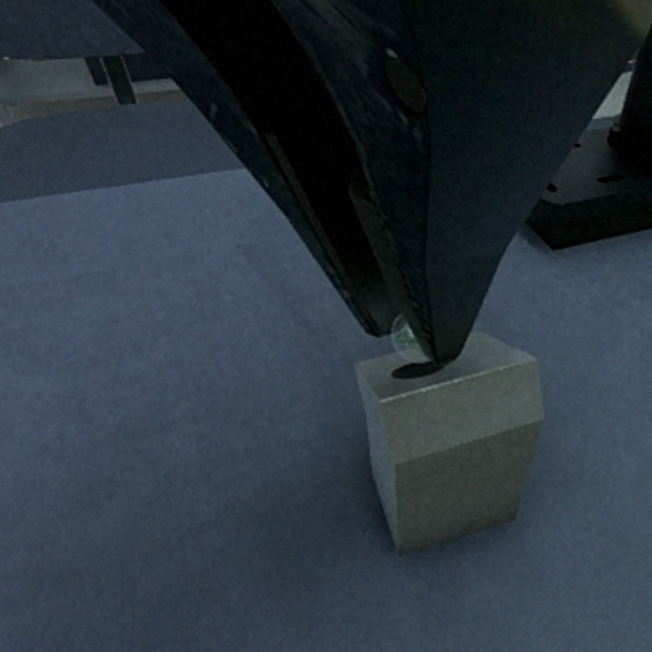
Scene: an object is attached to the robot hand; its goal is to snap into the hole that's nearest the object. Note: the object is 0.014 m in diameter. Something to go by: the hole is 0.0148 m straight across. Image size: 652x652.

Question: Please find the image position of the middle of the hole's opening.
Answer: (418, 369)
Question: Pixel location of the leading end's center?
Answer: (424, 361)
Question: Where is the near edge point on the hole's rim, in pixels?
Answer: (419, 377)
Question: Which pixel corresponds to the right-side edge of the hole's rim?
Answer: (445, 363)
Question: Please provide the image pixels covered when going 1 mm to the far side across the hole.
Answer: 1.1
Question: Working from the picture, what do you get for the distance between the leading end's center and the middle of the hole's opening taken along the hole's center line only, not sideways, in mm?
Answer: 3
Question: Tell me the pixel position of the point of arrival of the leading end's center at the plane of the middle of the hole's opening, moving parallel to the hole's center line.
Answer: (426, 370)
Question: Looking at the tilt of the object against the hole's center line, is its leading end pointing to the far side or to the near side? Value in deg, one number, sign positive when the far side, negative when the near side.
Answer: +2
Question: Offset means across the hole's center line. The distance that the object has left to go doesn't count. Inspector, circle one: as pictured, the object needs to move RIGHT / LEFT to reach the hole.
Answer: Left
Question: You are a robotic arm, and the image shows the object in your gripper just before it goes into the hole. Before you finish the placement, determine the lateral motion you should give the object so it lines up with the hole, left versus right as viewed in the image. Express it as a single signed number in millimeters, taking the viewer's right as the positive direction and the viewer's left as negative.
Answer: -2 mm
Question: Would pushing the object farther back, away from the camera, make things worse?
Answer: No
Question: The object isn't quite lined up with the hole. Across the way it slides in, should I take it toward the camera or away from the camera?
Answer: away
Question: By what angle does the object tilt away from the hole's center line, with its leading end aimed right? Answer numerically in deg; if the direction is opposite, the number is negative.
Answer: 0
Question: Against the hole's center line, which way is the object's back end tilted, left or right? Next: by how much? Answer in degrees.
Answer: 0 degrees
